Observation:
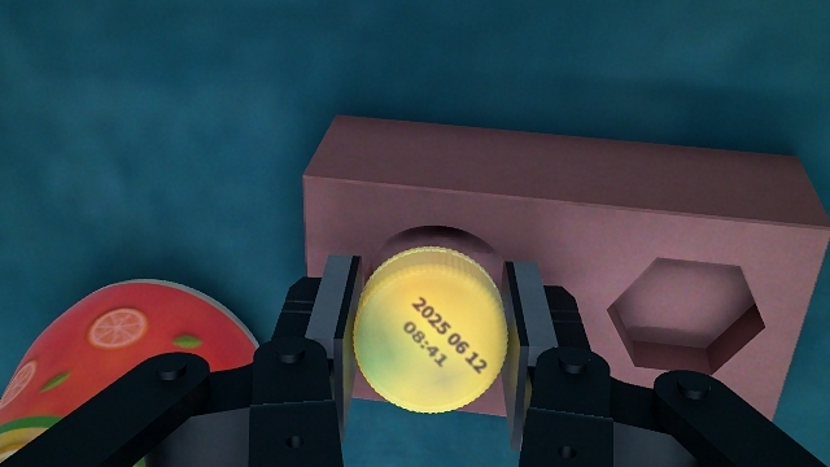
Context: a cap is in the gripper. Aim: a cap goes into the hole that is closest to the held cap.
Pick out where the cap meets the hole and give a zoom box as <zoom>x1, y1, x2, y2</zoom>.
<zoom>270, 150, 580, 460</zoom>
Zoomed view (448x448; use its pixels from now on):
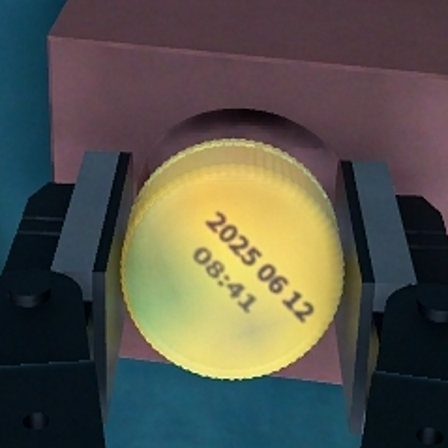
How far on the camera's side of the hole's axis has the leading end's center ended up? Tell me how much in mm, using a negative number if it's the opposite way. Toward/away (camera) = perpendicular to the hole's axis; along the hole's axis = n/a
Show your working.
Leading end at [232, 242], hole at [244, 203]
Gap along the axis ≈ 16.3 mm
Pushed straight in, it lands at [245, 180]
Its miss has a component of 22.4 px closer to the camera
Scale that way ≈ 5.28 px/mm
Offset = 22.4 / 5.28 = 4.2 mm
Answer: 4.2
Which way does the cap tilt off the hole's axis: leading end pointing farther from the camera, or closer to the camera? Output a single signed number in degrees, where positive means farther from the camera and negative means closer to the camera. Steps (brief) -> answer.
If it were straight, the cap would be seen about 37° from end-on
It's seen about 16° from end-on
Its back end leans 37 - 16 = 21° closer to the camera, so its leading end points farther from the camera
Answer: 21
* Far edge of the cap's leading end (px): [213, 341]
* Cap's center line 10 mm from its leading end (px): [232, 261]
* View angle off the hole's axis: 35 degrees
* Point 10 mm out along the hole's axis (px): [236, 240]
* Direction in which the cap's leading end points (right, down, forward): [0.02, -0.18, 0.98]
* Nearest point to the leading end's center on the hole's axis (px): [230, 265]
